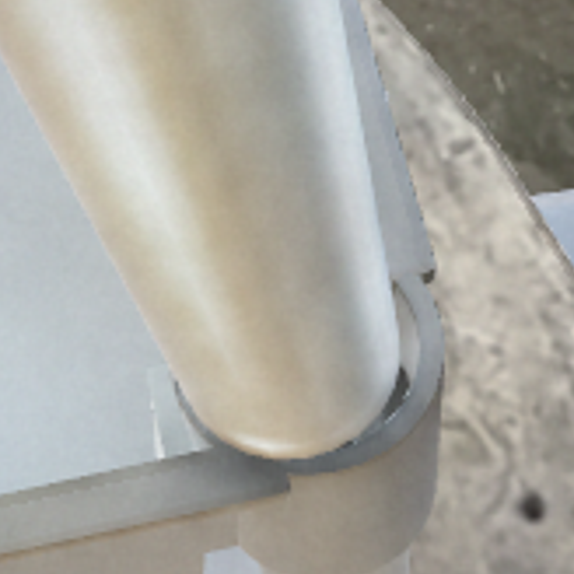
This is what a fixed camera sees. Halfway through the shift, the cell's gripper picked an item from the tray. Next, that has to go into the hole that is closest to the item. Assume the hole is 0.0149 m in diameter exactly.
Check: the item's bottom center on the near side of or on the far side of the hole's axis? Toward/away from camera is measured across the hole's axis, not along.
near side

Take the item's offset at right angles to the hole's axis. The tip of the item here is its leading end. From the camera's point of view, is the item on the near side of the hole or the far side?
The near side.

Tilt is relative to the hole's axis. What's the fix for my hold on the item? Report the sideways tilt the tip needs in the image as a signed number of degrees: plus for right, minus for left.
-3°

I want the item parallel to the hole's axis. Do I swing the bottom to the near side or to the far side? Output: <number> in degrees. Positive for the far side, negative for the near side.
0

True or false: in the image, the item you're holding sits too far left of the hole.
True

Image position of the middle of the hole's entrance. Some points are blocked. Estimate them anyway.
(303, 345)

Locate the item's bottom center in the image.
(288, 356)

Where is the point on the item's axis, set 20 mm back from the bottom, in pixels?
(246, 239)

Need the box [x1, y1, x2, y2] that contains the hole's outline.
[191, 243, 418, 450]

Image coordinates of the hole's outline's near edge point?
(319, 451)

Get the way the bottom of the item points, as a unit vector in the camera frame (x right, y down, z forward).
[0.32, 0.34, 0.88]

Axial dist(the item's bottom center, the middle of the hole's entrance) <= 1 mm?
no

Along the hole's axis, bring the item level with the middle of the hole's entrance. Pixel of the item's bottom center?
(290, 373)

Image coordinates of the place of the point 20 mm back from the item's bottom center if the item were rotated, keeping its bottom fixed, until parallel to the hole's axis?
(267, 235)

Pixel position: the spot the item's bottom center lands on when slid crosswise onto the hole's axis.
(300, 329)
